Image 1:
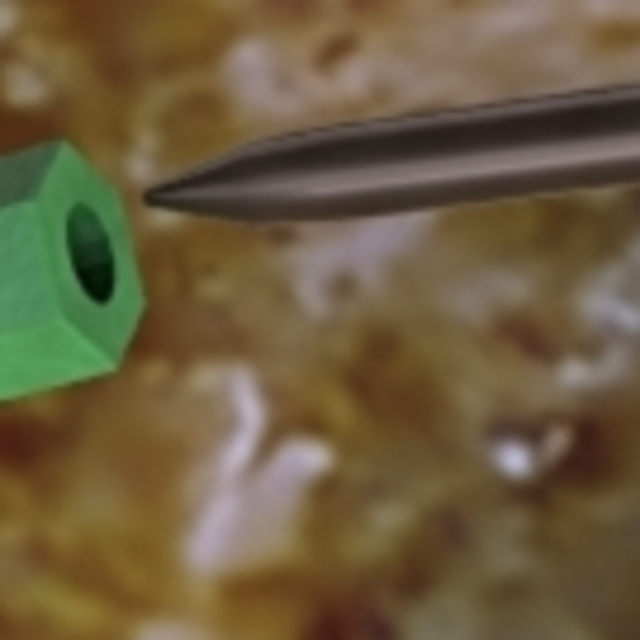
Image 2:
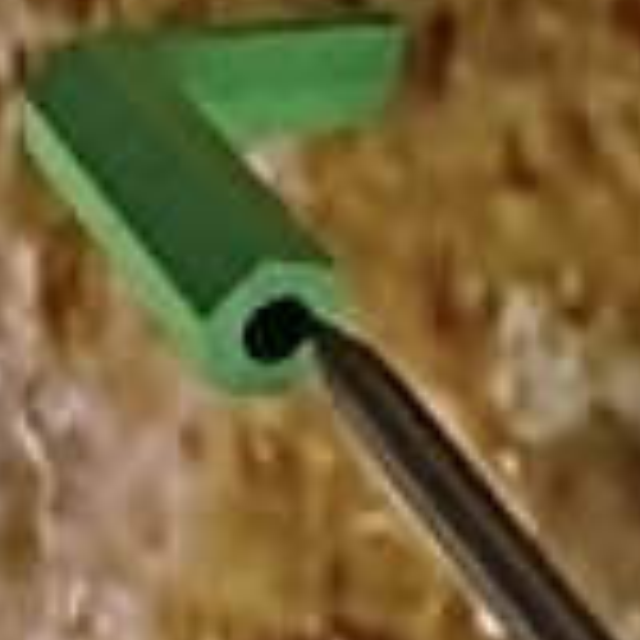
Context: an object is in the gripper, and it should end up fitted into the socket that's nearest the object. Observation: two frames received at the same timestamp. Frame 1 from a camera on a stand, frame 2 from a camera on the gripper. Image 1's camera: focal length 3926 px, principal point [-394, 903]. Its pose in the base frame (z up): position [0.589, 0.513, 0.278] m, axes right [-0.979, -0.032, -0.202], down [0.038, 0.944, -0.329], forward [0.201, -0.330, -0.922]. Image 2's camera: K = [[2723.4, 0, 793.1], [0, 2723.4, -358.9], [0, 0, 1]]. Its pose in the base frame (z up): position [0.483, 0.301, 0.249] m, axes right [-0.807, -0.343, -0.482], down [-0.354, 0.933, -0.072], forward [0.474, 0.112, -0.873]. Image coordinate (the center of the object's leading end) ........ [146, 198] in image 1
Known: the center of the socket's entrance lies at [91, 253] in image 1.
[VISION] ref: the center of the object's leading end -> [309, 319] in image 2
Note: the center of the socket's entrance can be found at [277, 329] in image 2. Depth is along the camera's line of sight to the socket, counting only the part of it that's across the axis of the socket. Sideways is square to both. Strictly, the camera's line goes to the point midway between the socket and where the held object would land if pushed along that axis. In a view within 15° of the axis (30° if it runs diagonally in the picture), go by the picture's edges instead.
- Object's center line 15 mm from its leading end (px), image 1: [383, 167]
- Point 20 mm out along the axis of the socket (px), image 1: [396, 167]
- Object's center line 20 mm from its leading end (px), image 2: [427, 468]
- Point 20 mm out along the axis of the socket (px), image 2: [380, 454]
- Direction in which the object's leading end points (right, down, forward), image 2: [-0.59, -0.41, 0.70]
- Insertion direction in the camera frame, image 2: [-0.55, -0.30, 0.78]
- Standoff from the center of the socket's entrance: 4 mm
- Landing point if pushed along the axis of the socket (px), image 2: [292, 298]
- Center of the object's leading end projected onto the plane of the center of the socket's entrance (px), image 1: [93, 213]

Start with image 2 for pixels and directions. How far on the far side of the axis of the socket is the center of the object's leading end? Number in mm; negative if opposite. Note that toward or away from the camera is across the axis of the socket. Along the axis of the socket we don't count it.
-2

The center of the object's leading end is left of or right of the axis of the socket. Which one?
Right

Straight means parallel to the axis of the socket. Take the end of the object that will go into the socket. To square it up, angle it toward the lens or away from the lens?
Away from the lens

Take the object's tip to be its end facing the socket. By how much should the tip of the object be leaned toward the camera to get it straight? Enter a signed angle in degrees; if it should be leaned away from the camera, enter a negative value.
-8°

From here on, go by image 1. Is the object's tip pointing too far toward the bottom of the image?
No

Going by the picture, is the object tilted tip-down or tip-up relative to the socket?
tip-up
